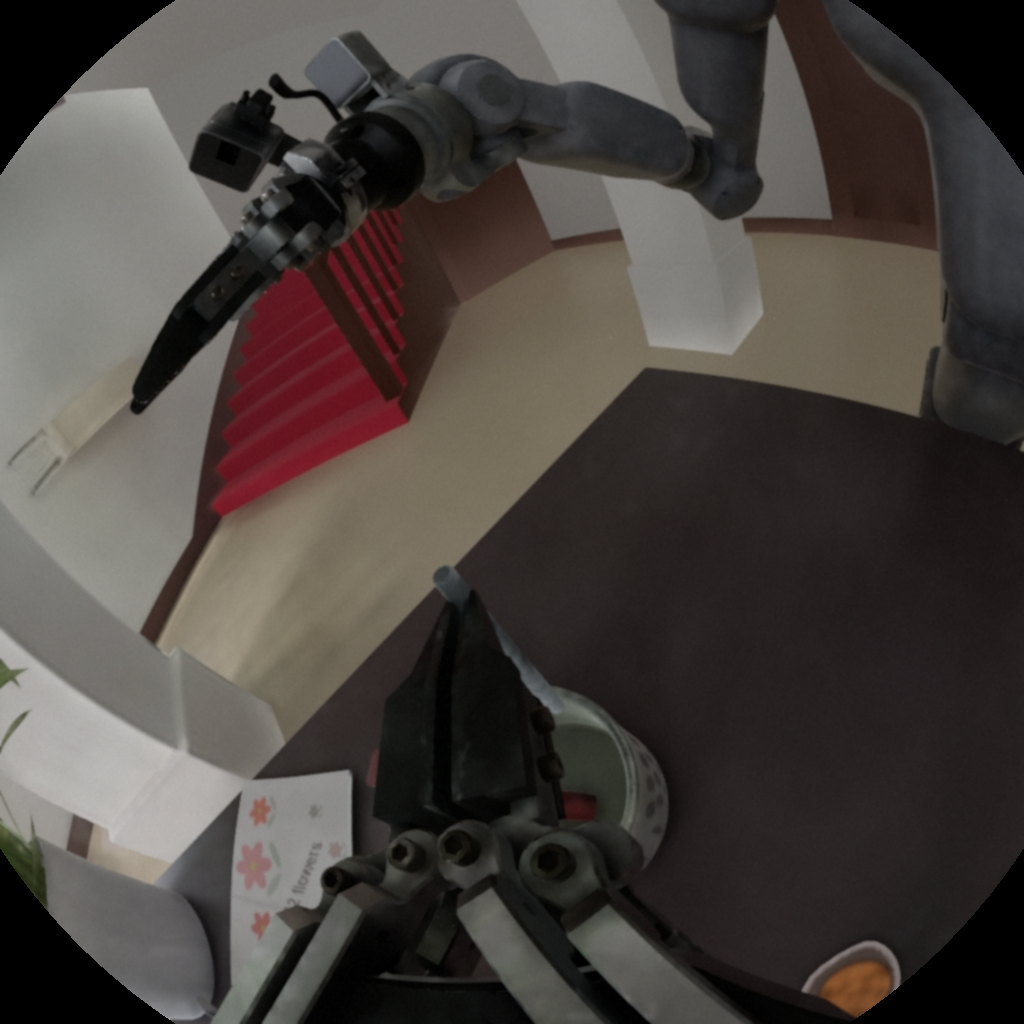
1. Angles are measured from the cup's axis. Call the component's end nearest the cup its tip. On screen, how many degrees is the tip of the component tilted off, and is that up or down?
2°, down
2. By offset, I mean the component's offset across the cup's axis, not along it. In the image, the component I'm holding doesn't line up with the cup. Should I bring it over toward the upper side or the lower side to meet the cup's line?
lower
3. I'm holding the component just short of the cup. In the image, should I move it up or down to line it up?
down
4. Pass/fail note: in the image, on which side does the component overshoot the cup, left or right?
Right
